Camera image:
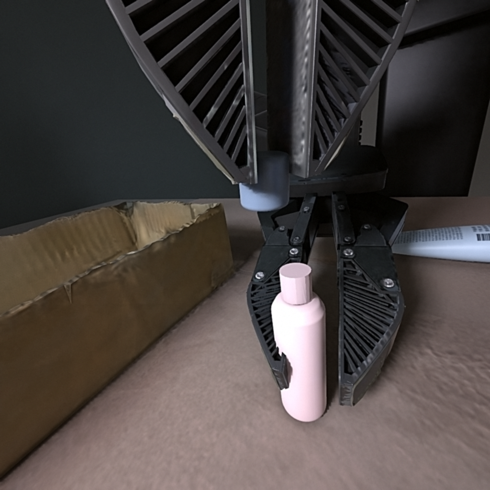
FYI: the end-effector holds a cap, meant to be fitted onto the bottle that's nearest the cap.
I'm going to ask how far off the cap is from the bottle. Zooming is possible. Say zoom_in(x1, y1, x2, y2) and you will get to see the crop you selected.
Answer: zoom_in(140, 140, 350, 350)
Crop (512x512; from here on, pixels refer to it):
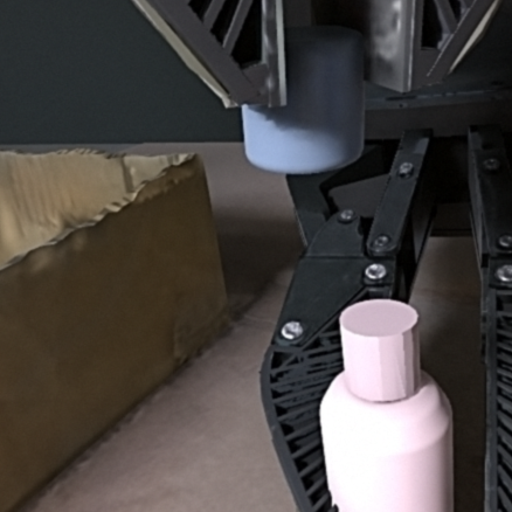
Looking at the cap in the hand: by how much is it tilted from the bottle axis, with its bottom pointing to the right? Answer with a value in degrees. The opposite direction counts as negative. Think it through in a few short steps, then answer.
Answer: Bottom at (304, 155)
10 mm back along its center line: (301, 77)
If it were straight, that would be at (295, 76)
The difference has a component of 6.1 px to the right
At about 8.16 px/mm, that's 6.1 / 8.16 = 0.7 mm
Its top leans asin(0.7 / 10) = 4° that way, so its bottom points to the left
Answer: -4
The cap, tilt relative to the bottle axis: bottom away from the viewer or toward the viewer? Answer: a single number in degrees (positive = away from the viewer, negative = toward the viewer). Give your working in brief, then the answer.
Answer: Bottom at (304, 155)
10 mm back along its center line: (301, 77)
If it were straight, that would be at (295, 76)
The difference has a component of 1.0 px toward the viewer
At about 0.89 px/mm, that's 1.0 / 0.89 = 1.1 mm
Its top leans asin(1.1 / 10) = 6° that way, so its bottom points away from the viewer
Answer: 6
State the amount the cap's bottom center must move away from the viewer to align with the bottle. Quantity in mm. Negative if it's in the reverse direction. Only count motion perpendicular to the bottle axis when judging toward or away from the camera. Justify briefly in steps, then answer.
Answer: Bottom at (304, 155), bottle at (378, 316)
Gap along the axis ≈ 26.2 mm
Pushed straight on, it lands at (322, 329)
Its miss has a component of 9.5 px toward the viewer
Scale that way ≈ 3.36 px/mm
Offset = 9.5 / 3.36 = 2.8 mm
Answer: 2.8
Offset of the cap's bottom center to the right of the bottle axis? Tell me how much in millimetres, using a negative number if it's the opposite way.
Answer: -8.3
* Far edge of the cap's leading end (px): (305, 137)
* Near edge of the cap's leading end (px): (302, 176)
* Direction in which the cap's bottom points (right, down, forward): [0.07, 0.87, 0.48]
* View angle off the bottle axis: 61°
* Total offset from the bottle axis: 8.8 mm
